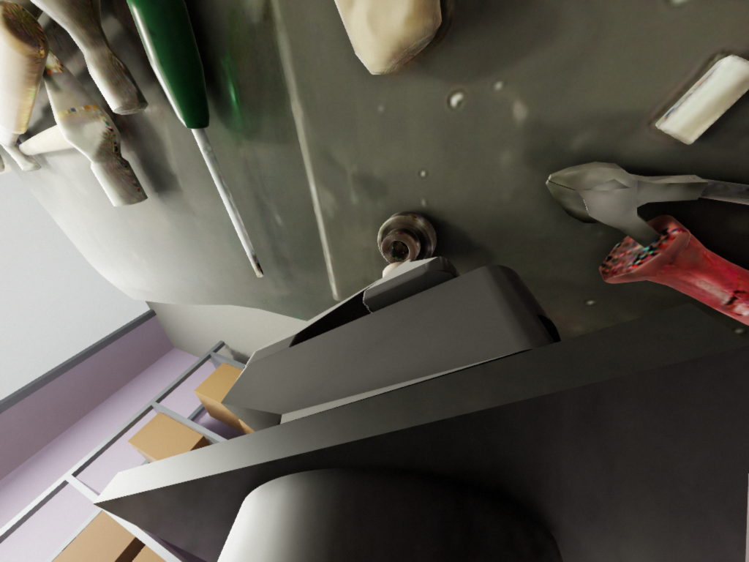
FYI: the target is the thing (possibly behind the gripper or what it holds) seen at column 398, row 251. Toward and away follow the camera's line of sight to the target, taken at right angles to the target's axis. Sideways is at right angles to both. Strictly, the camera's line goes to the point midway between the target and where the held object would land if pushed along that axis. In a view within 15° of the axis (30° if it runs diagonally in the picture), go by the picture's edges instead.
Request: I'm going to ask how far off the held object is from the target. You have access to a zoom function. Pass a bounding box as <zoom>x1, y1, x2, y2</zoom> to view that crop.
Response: <zoom>370, 210, 470, 310</zoom>
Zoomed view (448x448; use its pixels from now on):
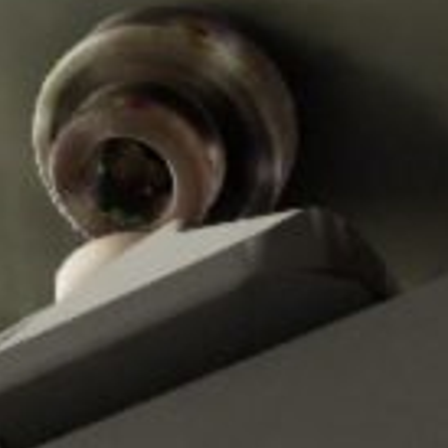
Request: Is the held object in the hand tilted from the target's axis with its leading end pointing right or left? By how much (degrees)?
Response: 30° left
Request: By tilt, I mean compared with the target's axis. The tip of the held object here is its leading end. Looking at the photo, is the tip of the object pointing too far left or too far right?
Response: It's pointing too far left.
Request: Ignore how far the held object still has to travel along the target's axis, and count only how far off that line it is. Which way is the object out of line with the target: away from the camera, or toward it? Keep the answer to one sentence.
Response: It is out of line away from the camera.
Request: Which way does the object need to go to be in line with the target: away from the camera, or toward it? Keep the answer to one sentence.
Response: It needs to go toward the camera.
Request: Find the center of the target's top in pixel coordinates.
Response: (125, 184)
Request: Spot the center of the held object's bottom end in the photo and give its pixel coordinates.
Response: (125, 278)
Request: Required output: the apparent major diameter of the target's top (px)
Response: 168
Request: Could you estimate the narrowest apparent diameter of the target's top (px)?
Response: 142
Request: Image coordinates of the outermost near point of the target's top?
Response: (166, 121)
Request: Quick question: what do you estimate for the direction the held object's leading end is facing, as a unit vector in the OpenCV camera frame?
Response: [-0.07, -0.73, 0.68]
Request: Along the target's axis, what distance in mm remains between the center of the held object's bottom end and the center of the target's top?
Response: 5 mm
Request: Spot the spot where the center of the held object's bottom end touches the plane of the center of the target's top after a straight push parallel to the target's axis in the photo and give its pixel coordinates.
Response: (140, 255)
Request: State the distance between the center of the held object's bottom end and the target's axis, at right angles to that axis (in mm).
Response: 9
